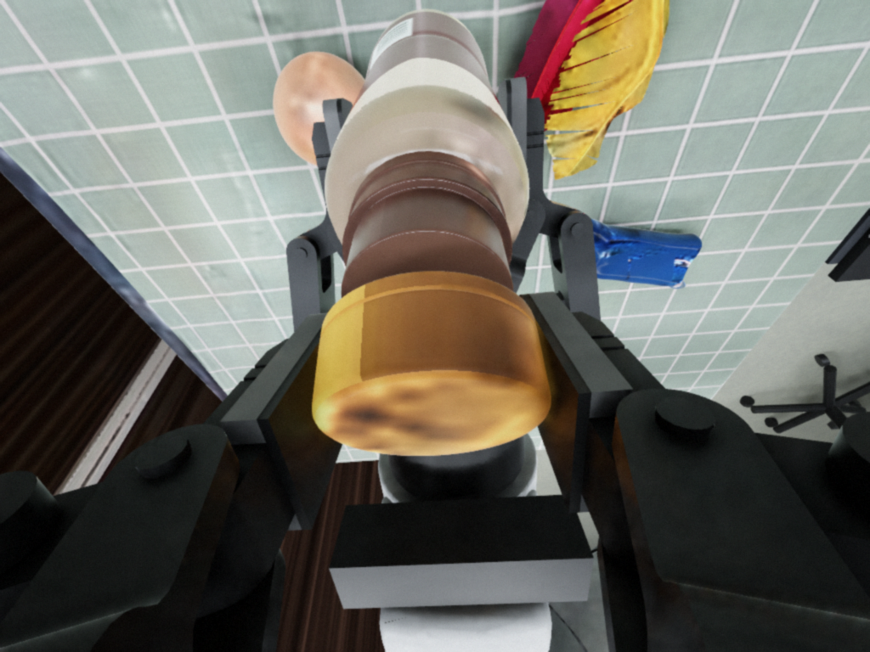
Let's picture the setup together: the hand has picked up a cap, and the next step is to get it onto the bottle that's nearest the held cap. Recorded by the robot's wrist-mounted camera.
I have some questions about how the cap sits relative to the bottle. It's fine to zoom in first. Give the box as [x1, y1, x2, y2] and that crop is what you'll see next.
[330, 150, 640, 460]
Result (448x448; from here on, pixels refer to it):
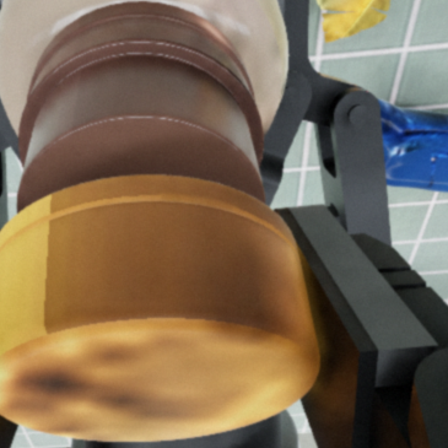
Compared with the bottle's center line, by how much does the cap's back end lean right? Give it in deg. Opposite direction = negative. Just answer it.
1
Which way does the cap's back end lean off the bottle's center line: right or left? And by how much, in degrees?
Right, 1°
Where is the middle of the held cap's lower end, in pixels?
(144, 276)
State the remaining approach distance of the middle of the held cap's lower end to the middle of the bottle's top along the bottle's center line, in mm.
7.8 mm
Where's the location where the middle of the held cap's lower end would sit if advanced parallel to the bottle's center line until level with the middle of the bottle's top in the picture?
(143, 235)
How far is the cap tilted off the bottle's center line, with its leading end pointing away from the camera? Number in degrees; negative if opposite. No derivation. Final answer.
-9
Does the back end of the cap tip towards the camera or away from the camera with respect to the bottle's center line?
Away
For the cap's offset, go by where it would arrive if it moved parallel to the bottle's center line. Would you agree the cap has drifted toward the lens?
No
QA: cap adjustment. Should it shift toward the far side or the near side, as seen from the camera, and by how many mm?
Near side, 2.2 mm
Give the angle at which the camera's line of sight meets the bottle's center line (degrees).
43°
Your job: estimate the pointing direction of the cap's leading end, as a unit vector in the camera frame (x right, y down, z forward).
[-0.05, -0.82, 0.56]
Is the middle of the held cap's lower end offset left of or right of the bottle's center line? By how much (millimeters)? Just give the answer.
Right, 0.2 mm
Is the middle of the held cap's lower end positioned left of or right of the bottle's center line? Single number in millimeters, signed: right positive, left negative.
0.2
